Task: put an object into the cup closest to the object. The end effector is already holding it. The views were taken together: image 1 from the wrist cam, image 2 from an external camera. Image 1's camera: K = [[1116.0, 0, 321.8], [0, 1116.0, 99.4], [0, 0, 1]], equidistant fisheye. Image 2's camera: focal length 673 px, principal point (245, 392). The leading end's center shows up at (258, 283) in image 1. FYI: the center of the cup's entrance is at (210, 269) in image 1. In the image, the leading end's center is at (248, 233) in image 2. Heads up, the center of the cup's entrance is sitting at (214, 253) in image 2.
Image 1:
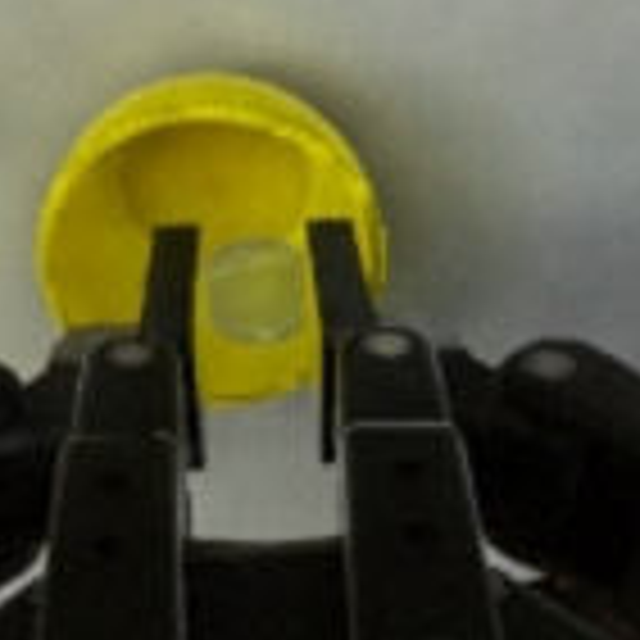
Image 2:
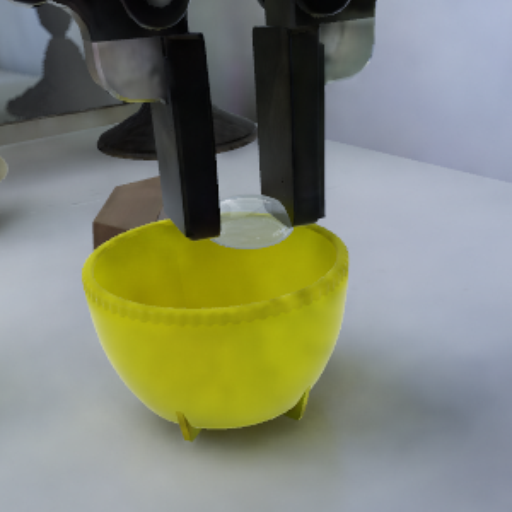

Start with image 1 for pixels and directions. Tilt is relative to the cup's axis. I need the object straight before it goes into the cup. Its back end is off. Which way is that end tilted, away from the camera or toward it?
Away from the camera.

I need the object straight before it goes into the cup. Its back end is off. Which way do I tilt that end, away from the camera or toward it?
Toward the camera.

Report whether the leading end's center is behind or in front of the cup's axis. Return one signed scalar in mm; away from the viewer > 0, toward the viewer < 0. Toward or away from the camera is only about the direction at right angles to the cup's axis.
+0.3

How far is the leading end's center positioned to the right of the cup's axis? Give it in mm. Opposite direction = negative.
+7.8
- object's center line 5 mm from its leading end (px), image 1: (258, 301)
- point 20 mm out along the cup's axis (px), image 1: (207, 337)
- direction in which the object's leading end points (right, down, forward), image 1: [-0.07, -0.44, 0.89]
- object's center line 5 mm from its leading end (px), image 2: (248, 211)
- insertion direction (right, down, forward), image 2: [0.06, 0.84, 0.55]
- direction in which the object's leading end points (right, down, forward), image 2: [0.03, 0.79, 0.61]
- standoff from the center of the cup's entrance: 3.6 mm
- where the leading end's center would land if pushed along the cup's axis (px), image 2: (249, 249)
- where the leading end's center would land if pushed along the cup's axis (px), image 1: (257, 272)
